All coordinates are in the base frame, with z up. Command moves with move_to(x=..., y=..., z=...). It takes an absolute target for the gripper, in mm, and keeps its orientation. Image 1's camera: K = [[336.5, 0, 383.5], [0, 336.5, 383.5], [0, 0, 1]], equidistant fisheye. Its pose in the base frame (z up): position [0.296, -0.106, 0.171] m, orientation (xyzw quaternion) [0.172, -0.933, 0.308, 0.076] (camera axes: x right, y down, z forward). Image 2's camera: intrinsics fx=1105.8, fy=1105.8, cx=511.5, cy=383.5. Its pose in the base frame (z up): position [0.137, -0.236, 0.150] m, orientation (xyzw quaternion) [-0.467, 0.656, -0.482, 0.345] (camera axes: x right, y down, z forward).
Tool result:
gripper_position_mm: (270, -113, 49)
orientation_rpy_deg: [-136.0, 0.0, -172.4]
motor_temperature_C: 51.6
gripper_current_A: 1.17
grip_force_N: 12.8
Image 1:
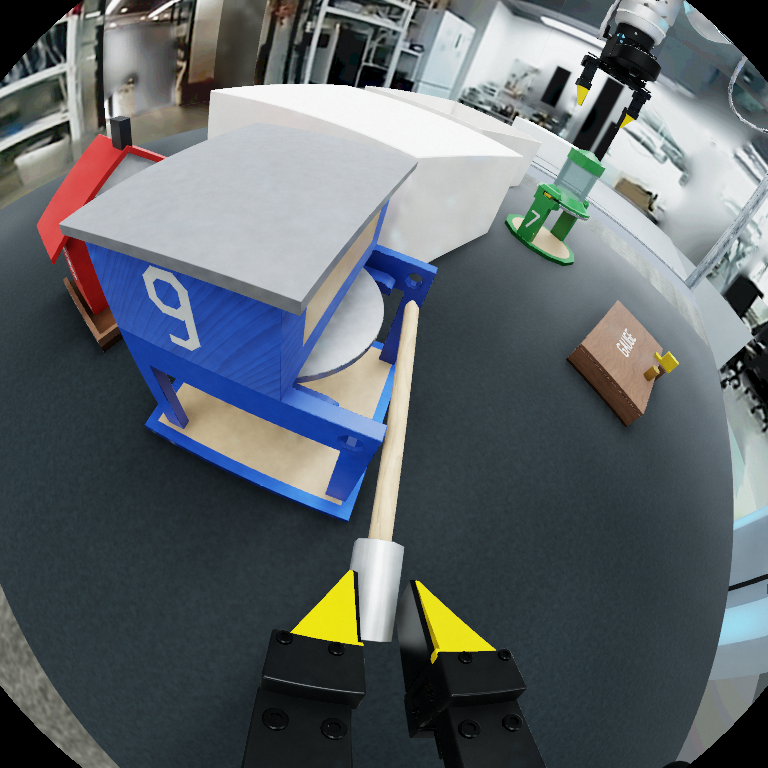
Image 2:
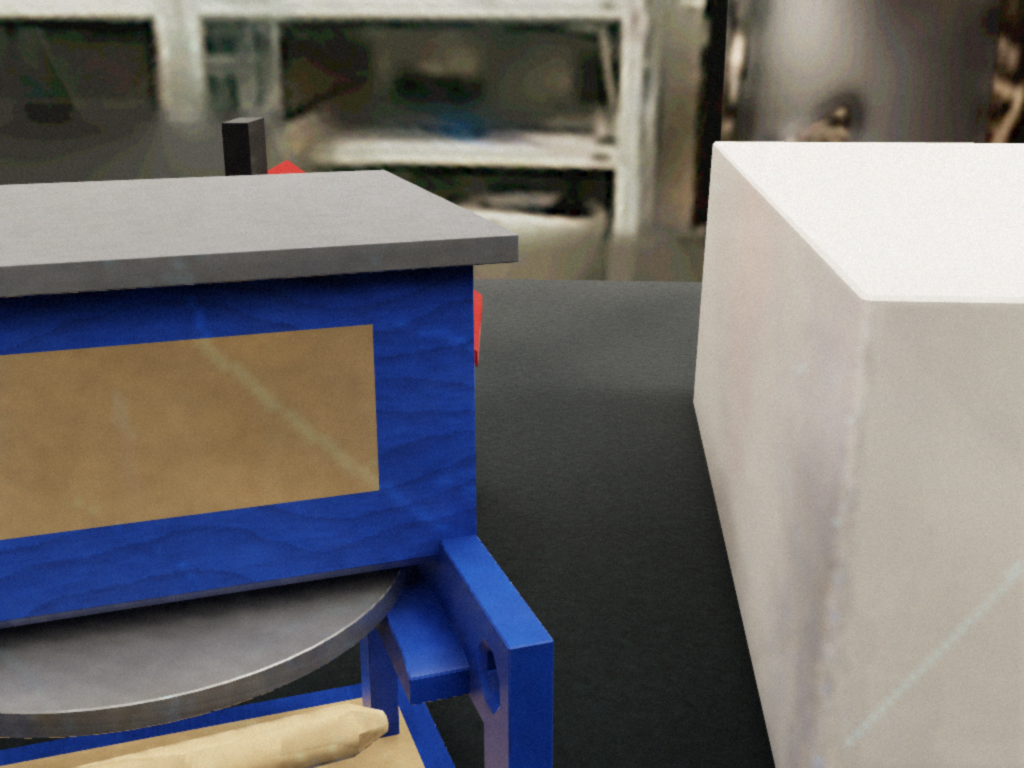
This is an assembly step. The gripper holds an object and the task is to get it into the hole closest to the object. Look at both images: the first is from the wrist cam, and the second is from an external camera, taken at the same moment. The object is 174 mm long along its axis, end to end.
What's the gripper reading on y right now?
-113

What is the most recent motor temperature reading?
51.6 C
